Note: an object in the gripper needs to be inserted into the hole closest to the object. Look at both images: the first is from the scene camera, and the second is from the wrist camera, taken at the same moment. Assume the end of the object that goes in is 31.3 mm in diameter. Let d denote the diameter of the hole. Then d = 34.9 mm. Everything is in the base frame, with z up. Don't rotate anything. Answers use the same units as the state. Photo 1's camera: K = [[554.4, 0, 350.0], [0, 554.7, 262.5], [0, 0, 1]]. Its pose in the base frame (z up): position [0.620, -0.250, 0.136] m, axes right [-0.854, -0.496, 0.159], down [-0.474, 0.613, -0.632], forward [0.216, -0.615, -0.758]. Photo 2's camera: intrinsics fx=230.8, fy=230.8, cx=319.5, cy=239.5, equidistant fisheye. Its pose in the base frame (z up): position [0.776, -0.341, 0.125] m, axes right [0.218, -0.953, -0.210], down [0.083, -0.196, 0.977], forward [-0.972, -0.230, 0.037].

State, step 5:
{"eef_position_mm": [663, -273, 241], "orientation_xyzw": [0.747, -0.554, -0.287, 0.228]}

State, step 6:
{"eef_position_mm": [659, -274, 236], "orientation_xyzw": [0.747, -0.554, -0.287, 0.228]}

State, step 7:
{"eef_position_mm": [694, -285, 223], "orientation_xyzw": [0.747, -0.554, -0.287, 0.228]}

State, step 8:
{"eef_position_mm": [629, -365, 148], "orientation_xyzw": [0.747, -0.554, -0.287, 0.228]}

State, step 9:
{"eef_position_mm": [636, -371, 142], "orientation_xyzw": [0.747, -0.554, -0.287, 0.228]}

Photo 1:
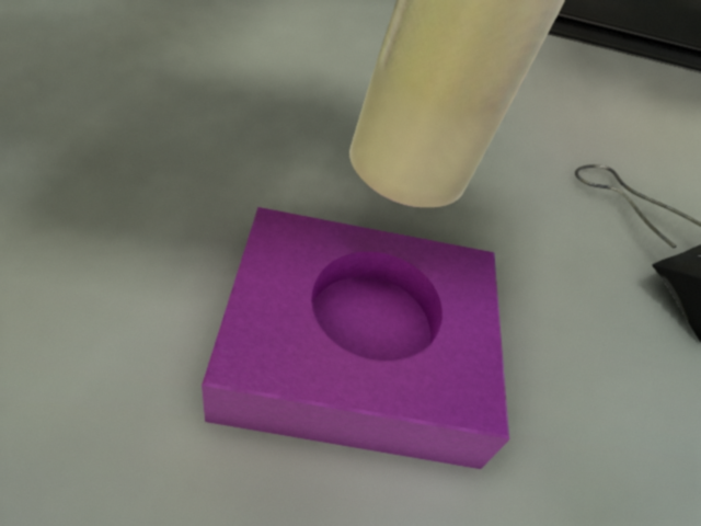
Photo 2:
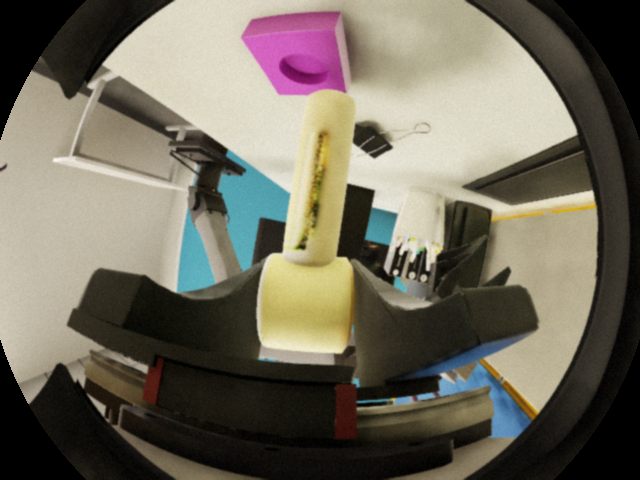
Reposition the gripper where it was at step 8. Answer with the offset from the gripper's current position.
[-7, 6, 6]
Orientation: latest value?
[0.747, -0.554, -0.287, 0.228]
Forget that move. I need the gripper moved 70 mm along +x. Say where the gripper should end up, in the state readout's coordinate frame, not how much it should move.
[706, -371, 142]
